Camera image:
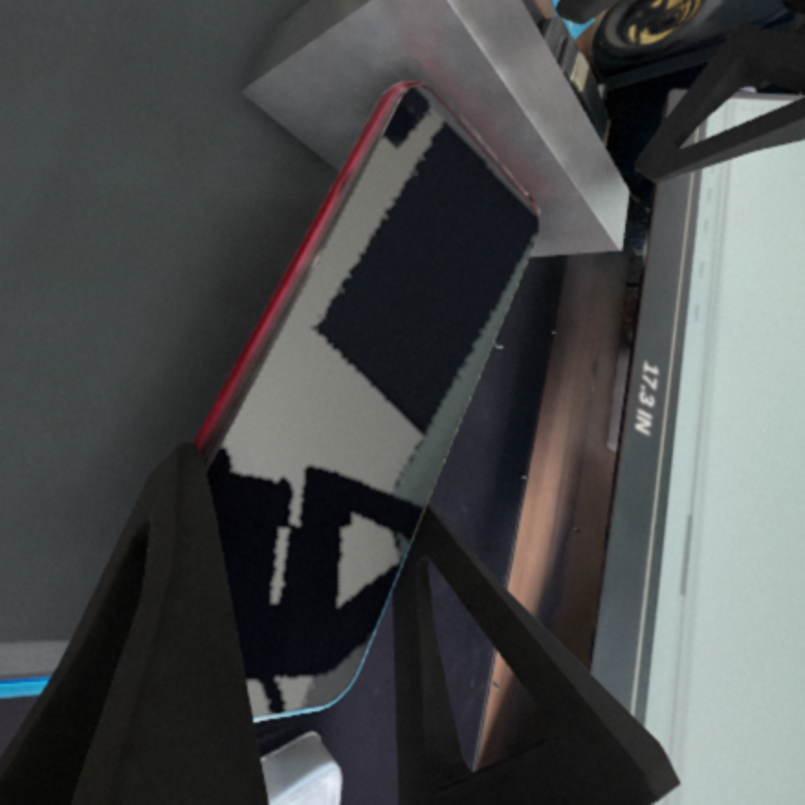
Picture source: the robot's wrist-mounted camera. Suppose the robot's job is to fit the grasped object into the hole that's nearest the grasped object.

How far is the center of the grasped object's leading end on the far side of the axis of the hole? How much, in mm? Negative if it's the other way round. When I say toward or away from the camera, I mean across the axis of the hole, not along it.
-2.0
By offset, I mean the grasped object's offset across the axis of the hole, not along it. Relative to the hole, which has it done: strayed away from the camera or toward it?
toward
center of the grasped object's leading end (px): (483, 152)
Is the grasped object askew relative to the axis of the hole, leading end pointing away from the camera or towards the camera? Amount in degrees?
towards, 8 degrees
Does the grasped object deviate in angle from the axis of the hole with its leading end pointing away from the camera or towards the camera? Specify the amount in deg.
towards, 8 degrees
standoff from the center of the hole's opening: 1.4 mm
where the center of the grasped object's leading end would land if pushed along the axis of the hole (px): (484, 148)
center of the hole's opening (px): (477, 151)
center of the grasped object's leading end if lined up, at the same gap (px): (476, 154)
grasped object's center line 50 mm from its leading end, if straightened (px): (445, 296)
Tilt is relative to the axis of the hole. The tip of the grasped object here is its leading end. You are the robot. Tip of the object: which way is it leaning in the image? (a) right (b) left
a
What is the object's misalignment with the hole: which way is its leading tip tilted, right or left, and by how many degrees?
Right, 8 degrees
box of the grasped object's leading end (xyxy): [412, 79, 535, 207]
